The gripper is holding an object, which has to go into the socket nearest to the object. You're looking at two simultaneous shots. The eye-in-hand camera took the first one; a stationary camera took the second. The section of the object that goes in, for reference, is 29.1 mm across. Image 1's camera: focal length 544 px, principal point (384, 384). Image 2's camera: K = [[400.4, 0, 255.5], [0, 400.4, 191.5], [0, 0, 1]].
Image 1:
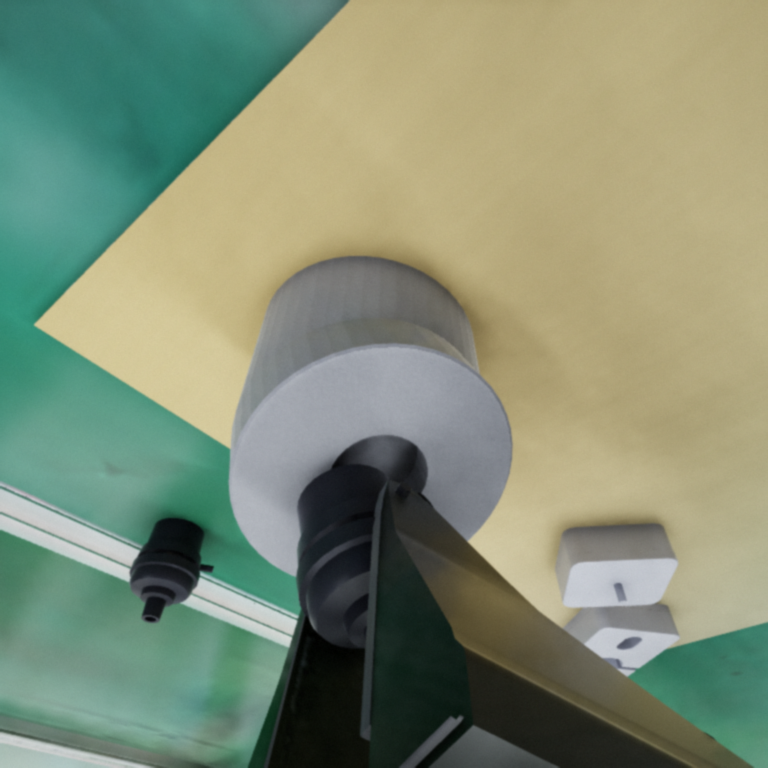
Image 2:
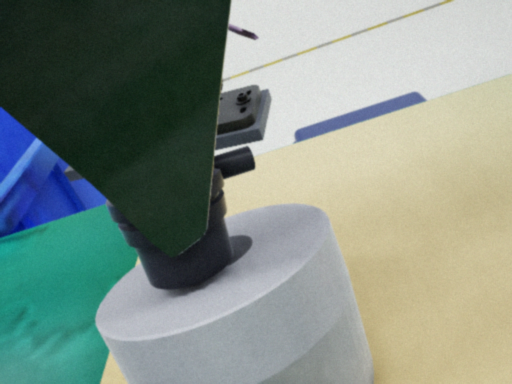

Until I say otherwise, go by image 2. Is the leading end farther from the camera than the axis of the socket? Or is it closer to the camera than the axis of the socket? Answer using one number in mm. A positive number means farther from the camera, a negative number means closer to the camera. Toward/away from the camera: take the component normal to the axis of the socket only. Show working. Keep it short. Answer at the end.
Image 2: leading end at (191, 264), socket at (212, 256)
Image 1: leading end at (346, 502), socket at (378, 479)
Let g be the gap along the axis, d the offset away from image 2's camera, and s the offset to the right in image 2
s ≈ -7.5 mm
In image 2 it looks 0.5 mm out along the axis: 0.94 g + 0.33 d + 0.01 s = 0.5
In image 1 it looks 2.9 mm out along the axis: 0.61 g - 0.59 d + 0.53 s = 2.9
Solving: g = 3.5 mm, d = -8.1 mm
Final answer: -8.1
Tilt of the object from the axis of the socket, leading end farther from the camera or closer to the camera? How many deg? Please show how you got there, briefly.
Leading end at (191, 264)
10 mm back along its center line: (182, 237)
If it were straight, that would be at (178, 237)
The difference has a component of 0.7 px closer to the camera
At about 0.82 px/mm, that's 0.7 / 0.82 = 0.9 mm
Its rear end leans asin(0.9 / 10) = 5° that way, so its leading end points farther from the camera
Final answer: Farther, 5 degrees
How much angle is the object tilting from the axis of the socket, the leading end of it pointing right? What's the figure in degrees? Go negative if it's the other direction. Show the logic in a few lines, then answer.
Leading end at (191, 264)
10 mm back along its center line: (182, 237)
If it were straight, that would be at (178, 237)
The difference has a component of 3.2 px right
At about 3.2 px/mm, that's 3.2 / 3.2 = 1.0 mm
Its rear end leans asin(1.0 / 10) = 6° that way, so its leading end points left
Final answer: -6
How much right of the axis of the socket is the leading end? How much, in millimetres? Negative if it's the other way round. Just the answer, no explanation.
-7.5
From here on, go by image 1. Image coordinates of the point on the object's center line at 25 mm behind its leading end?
(367, 572)
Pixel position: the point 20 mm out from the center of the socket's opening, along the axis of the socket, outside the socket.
(394, 523)
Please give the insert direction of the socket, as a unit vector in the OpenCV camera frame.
[-0.22, -0.42, 0.88]
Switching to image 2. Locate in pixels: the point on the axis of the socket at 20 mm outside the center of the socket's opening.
(189, 205)
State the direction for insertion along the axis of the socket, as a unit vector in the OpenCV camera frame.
[0.36, 0.90, 0.23]
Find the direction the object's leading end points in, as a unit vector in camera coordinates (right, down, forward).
[0.25, 0.92, 0.30]
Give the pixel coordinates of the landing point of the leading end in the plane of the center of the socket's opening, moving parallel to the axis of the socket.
(195, 273)
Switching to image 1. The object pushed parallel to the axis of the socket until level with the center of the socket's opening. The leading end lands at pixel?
(344, 495)
